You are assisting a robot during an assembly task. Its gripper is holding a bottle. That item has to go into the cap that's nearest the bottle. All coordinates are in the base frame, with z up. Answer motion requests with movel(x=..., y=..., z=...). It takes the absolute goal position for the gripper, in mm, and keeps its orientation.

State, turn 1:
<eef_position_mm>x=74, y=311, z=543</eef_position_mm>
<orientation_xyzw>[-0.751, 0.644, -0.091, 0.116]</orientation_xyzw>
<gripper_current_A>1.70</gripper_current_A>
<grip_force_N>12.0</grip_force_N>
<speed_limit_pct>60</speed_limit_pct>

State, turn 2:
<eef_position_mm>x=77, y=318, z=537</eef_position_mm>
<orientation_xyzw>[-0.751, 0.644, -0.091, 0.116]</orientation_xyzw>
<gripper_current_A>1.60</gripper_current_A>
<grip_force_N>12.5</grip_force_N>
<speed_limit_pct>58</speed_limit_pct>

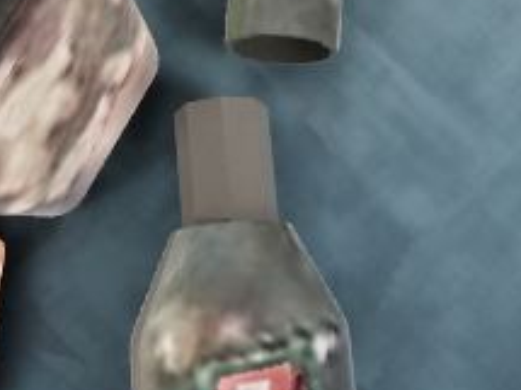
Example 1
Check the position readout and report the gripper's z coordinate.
537 mm

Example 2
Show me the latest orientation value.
[-0.751, 0.644, -0.091, 0.116]

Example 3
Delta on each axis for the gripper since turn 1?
x=3, y=7, z=-6

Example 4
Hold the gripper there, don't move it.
movel(x=77, y=318, z=537)
